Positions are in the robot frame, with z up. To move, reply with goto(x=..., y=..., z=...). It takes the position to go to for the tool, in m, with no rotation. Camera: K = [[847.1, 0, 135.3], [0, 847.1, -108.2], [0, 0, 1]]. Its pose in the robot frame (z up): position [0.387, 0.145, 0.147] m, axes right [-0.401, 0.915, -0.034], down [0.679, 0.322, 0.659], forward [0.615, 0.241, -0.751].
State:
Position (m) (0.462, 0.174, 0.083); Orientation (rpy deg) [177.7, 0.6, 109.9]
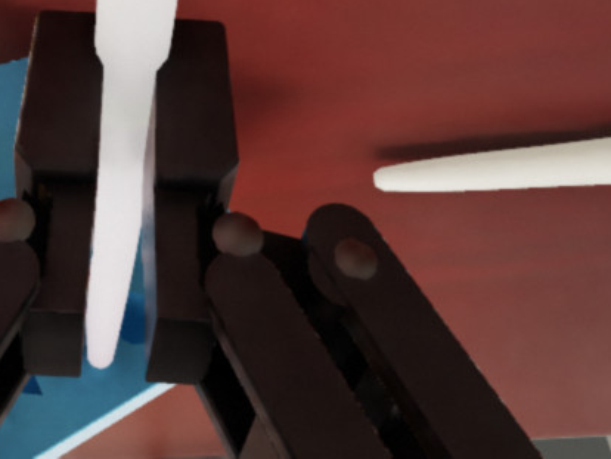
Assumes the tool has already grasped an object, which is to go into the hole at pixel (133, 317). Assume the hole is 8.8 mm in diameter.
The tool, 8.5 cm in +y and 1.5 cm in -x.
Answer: goto(x=0.447, y=0.259, z=0.083)
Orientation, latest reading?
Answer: [177.7, 0.6, 109.9]
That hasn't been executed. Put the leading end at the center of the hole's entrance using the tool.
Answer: goto(x=0.462, y=0.180, z=0.075)
